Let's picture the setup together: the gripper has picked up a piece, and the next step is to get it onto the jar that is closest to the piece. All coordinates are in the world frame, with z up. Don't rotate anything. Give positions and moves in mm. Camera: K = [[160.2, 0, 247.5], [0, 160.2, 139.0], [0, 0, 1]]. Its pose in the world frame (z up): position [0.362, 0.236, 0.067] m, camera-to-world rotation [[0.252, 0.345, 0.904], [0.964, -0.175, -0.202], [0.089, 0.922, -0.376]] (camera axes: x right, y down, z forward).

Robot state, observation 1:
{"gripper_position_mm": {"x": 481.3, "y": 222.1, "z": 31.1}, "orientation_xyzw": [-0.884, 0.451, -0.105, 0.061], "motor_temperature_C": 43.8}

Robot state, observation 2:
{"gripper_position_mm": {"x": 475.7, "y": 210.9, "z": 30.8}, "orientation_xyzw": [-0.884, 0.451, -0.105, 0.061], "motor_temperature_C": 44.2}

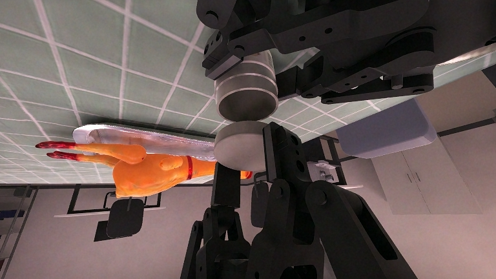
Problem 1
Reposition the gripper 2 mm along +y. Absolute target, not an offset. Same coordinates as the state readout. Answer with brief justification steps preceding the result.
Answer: Now at {"x": 475.7, "y": 210.9, "z": 30.8}
Move by {"x": 0.0, "y": 2.0, "z": 0.0}
x: 475.7 + 0.0 = 475.7
y: 210.9 + 2.0 = 212.9
z: 30.8 + 0.0 = 30.8
Answer: {"x": 475.7, "y": 212.9, "z": 30.8}
